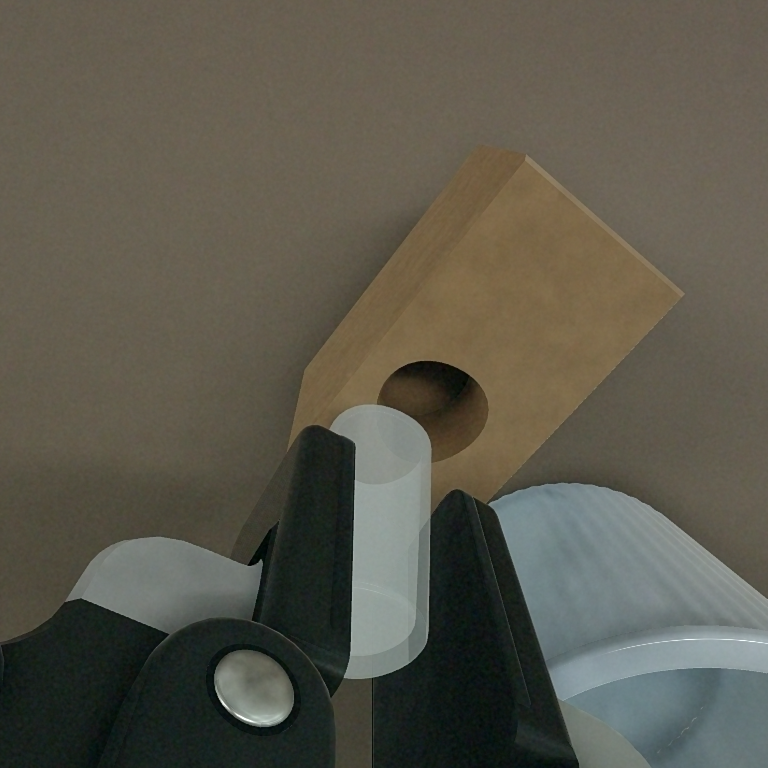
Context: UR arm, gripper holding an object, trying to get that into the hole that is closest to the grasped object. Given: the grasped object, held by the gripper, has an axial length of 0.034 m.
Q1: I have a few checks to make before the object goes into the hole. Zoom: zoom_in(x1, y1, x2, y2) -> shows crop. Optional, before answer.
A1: zoom_in(170, 260, 580, 670)
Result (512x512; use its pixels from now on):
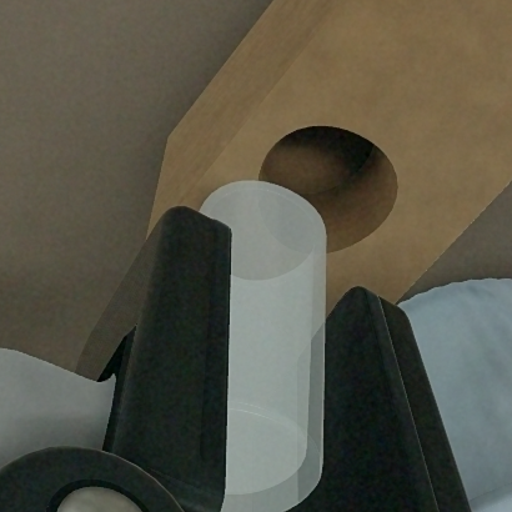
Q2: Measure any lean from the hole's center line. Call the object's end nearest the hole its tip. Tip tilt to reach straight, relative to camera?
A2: 5.8° away from the camera.
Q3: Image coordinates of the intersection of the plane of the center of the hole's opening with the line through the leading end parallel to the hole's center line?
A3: [258, 219]
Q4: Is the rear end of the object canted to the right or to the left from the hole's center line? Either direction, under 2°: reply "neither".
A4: Left
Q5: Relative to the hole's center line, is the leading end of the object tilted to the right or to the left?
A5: Right
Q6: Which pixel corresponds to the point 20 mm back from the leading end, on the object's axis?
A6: [246, 350]
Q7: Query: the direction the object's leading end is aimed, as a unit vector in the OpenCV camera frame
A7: [0.05, -0.48, 0.87]
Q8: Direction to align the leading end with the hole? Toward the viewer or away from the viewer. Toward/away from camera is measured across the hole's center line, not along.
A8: Toward
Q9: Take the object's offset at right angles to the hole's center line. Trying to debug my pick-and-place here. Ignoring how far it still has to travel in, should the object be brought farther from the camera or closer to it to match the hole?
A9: Closer
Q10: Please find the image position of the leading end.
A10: [258, 235]
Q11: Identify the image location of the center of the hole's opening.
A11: [325, 191]
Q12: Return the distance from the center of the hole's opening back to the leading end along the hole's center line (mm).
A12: 4.3
